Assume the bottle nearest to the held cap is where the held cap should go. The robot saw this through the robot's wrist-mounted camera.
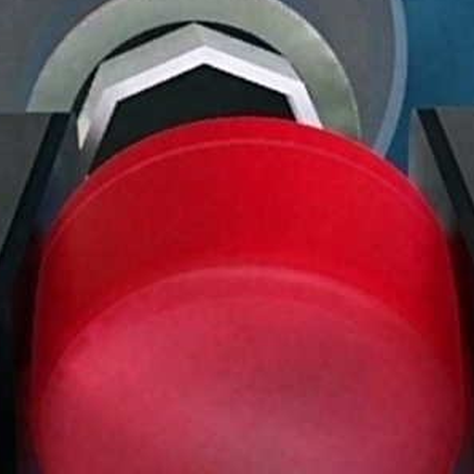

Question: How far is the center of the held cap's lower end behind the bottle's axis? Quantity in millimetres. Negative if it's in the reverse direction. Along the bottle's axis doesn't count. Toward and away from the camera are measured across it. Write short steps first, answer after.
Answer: Leading end at [245, 290], bottle at [205, 184]
Gap along the axis ≈ 30.5 mm
Pushed straight on, it lands at [210, 185]
Its miss has a component of 3.1 px away from the viewer
Scale that way ≈ 10.8 px/mm
Offset = 3.1 / 10.8 = 0.3 mm
Answer: 0.3

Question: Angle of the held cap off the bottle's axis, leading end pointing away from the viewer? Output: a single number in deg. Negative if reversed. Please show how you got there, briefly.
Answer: Leading end at [245, 290]
10 mm back along its center line: [247, 381]
If it were straight, that would be at [261, 336]
The difference has a component of 41.7 px away from the viewer
At about 14.0 px/mm, that's 41.7 / 14.0 = 3.0 mm
Its rear end leans asin(3.0 / 10) = 17° that way, so its leading end points toward the viewer
Answer: -17

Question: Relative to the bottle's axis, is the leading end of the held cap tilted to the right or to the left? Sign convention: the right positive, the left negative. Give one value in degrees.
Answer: 11
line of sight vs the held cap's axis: 38°
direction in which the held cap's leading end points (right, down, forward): [-0.01, -0.42, 0.91]
